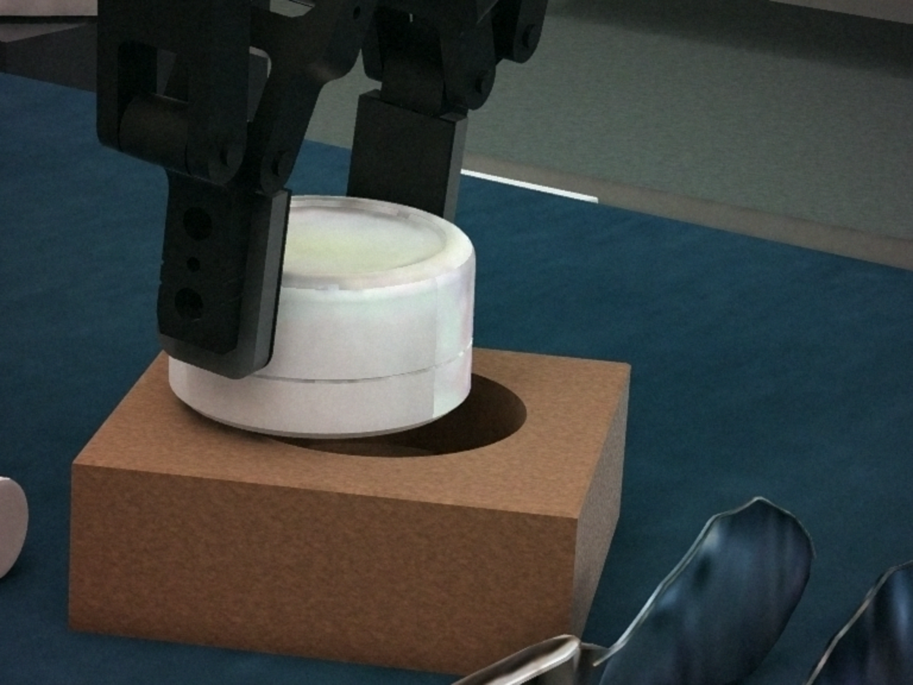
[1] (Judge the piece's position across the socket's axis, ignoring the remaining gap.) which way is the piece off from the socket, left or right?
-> left
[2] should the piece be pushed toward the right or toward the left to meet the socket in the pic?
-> toward the right
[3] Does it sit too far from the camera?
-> Yes.
